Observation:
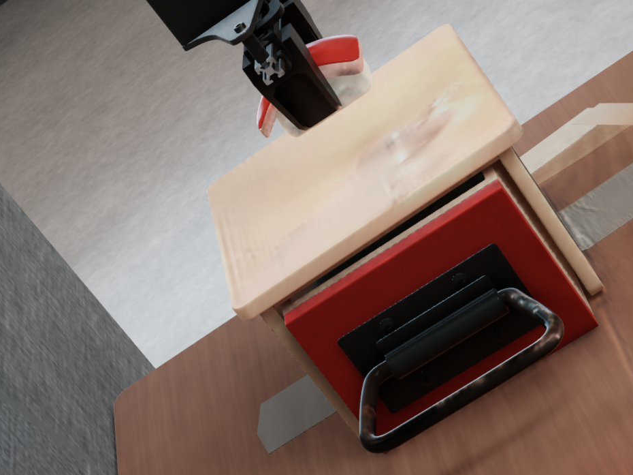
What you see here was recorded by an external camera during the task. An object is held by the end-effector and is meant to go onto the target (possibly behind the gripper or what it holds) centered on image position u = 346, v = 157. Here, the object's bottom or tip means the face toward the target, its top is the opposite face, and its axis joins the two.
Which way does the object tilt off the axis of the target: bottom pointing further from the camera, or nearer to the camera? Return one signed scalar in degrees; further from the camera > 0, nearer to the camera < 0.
-1.8
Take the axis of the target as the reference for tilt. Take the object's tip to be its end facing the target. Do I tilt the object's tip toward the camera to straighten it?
No.
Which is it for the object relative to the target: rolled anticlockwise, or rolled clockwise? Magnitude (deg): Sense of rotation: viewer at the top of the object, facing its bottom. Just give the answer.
Clockwise, 7.3 deg
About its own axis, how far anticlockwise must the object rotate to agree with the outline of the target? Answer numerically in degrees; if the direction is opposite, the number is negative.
7.3
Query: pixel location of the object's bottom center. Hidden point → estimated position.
(332, 105)
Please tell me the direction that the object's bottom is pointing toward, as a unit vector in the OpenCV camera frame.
[0.58, 0.71, 0.40]
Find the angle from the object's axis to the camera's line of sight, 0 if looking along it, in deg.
70.8 deg
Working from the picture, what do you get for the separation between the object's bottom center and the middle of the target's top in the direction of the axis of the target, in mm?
26.7 mm
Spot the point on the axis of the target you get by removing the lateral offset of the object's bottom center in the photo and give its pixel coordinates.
(316, 116)
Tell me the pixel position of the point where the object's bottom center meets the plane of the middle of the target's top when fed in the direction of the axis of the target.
(362, 147)
